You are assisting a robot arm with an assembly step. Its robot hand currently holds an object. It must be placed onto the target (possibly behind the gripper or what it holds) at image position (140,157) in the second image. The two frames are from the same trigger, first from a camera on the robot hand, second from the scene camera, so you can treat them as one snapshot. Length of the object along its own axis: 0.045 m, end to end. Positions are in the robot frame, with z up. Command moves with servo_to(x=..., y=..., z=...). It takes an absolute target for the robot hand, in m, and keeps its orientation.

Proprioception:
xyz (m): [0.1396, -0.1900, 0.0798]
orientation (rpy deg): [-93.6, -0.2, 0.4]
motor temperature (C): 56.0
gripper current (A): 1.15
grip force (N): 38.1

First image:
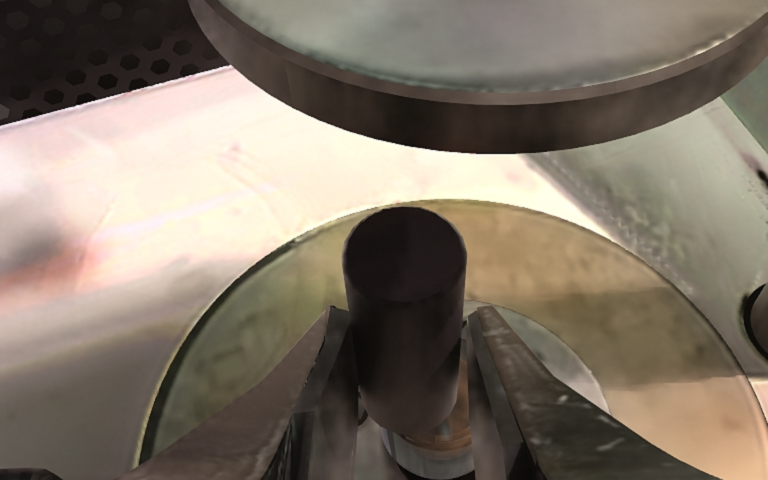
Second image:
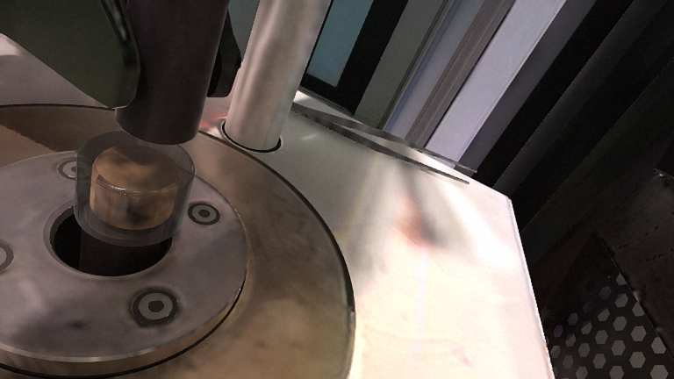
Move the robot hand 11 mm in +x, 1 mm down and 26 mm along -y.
servo_to(x=0.1506, y=-0.2160, z=0.0788)

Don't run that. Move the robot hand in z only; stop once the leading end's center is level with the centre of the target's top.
servo_to(x=0.1396, y=-0.1900, z=0.0740)
